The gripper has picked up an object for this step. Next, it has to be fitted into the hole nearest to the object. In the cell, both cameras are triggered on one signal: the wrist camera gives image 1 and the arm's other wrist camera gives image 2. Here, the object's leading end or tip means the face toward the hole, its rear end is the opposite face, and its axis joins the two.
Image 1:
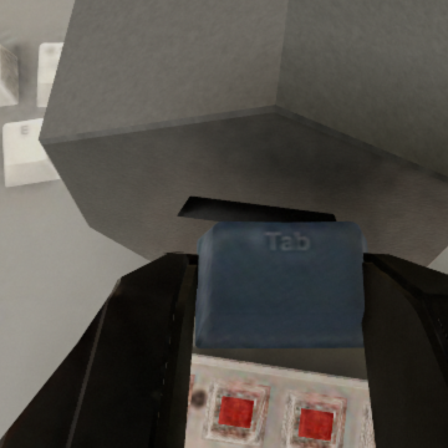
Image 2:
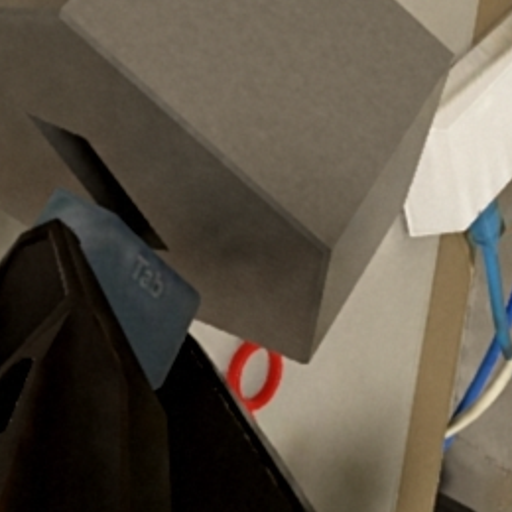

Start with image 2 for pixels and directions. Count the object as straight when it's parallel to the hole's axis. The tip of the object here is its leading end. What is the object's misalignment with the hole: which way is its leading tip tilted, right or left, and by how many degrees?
Left, 8 degrees
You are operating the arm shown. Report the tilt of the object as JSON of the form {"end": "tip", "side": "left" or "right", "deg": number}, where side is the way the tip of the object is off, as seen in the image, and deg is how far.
{"end": "tip", "side": "left", "deg": 8}
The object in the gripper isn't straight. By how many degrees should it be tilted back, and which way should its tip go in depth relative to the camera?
2°, tip away from the camera
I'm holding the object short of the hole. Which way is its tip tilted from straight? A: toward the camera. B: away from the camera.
A
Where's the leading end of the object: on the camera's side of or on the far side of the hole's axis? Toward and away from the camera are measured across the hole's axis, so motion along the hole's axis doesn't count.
camera's side
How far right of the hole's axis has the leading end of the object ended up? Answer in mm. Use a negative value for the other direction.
8.7
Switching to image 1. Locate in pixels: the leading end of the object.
[284, 227]
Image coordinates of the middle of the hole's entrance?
[260, 216]
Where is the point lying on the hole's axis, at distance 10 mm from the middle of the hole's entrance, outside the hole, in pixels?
[253, 272]
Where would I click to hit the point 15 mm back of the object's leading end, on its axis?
[287, 320]
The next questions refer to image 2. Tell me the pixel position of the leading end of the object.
[140, 245]
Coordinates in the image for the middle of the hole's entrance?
[104, 190]
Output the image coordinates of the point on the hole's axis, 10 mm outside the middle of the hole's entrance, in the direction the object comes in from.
[61, 244]
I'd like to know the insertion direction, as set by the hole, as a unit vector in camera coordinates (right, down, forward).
[0.58, -0.69, 0.43]
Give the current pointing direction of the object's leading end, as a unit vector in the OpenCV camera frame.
[0.48, -0.78, 0.40]
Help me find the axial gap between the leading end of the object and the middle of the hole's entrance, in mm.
4.4 mm
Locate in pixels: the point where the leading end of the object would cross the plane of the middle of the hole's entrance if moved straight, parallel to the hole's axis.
[159, 220]
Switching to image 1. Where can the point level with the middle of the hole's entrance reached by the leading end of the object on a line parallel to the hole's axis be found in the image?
[287, 200]
